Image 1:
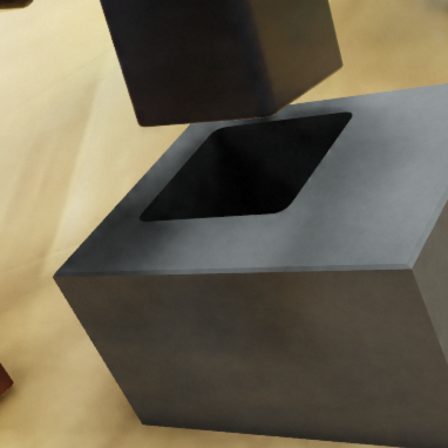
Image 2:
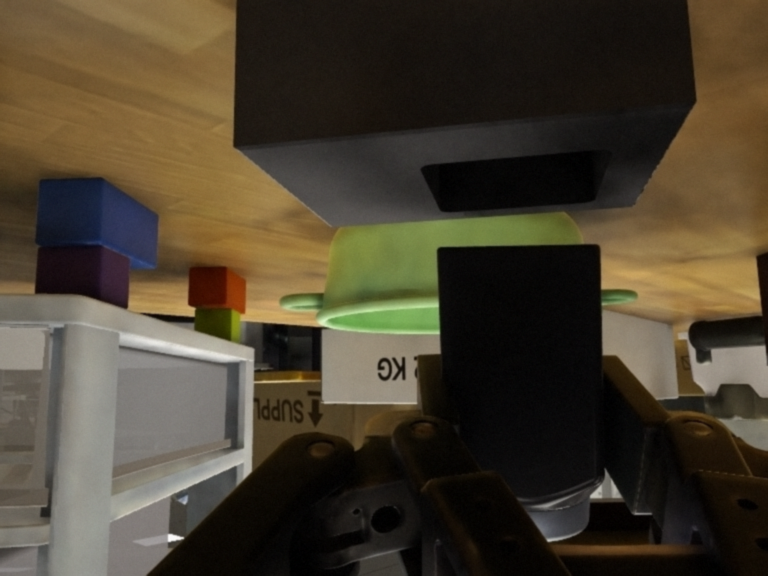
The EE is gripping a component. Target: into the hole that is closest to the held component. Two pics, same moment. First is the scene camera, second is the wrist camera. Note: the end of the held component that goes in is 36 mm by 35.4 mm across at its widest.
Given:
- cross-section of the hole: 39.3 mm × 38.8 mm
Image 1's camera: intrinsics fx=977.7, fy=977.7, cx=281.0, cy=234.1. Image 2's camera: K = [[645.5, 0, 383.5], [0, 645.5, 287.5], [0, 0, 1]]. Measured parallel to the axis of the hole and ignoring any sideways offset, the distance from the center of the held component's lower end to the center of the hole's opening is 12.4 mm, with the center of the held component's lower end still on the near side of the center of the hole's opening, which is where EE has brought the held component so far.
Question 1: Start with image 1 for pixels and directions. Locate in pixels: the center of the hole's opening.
(246, 165)
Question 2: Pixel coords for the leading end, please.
(243, 96)
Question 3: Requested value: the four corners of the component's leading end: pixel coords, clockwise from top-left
(133, 129), (220, 79), (348, 65), (272, 118)
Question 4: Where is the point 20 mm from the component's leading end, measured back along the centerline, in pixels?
(220, 7)
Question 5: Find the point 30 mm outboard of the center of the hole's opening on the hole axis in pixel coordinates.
(191, 44)
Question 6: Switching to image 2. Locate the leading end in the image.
(517, 245)
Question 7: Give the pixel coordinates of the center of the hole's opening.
(514, 185)
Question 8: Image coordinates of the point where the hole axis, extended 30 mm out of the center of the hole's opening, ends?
(520, 313)
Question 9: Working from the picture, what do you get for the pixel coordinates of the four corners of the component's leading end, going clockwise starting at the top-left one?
(435, 247), (602, 243), (585, 244), (451, 246)
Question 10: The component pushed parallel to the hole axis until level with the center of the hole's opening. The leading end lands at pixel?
(514, 196)
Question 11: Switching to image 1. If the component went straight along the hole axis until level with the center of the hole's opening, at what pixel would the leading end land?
(264, 144)
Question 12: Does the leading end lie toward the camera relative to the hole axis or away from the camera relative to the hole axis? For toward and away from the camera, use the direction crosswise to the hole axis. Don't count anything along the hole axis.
away
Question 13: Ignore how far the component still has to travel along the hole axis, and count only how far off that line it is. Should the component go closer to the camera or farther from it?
Closer
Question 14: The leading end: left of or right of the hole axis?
right
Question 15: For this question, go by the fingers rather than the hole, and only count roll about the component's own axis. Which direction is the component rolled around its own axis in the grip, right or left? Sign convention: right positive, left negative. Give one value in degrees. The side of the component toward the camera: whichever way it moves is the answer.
11.4
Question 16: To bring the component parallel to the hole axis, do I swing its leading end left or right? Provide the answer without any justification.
right
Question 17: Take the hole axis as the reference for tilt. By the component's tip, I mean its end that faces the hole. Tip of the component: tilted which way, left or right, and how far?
9.3° to the left
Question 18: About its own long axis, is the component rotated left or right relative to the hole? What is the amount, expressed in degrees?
0.0 deg
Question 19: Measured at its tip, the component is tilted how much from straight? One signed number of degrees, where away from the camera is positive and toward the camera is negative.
-8.1°
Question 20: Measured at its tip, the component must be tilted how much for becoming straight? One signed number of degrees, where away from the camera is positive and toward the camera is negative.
+8.1°
